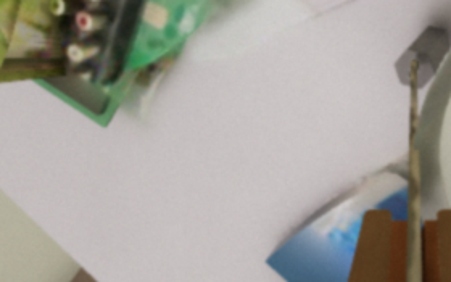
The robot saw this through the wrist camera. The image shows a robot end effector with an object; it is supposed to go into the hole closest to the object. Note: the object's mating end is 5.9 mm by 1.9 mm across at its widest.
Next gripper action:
Swing the object's rear end 13° left and 5° toward the top of the picture, pivoting on its leading end. Twist it 9° clockwise, as seen from its rear end. Shift the object 3.0 mm toward the bottom of the picture. Then push it straight in.
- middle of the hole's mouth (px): (414, 69)
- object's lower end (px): (413, 62)
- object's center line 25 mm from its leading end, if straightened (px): (392, 89)
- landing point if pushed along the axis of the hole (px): (414, 61)
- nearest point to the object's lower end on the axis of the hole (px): (413, 71)
